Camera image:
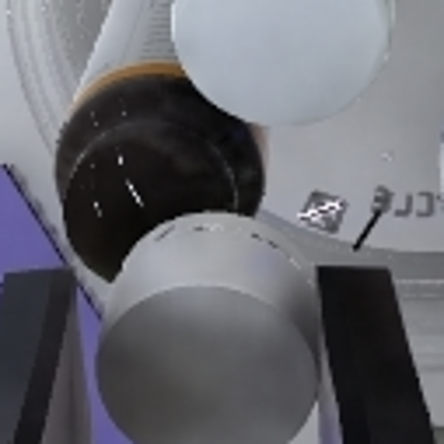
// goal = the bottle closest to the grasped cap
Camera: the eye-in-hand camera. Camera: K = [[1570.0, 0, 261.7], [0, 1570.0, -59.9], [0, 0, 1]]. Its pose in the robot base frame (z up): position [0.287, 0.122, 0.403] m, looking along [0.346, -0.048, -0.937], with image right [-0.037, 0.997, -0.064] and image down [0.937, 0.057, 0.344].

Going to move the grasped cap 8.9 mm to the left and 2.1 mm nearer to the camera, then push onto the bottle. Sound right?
Yes. It's already straight, so go ahead.
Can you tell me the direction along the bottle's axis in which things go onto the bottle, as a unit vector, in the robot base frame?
[0.00, 0.00, -1.00]
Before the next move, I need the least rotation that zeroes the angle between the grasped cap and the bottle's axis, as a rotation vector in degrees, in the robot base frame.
[1, -1, 0]
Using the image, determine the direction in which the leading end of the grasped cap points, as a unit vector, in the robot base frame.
[-0.02, -0.01, -1.00]
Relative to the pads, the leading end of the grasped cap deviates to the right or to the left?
right
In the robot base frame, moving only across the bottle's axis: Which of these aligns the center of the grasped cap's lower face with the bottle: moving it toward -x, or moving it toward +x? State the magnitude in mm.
-x, 3.5 mm
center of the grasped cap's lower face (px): (217, 299)
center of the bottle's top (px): (147, 219)
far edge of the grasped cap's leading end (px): (199, 381)
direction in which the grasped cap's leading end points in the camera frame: [0.05, -0.36, 0.93]
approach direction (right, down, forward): [0.06, -0.34, 0.94]
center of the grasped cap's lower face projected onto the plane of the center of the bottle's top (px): (225, 253)
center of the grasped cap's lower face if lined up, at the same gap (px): (136, 263)
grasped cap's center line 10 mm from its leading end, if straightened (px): (208, 357)
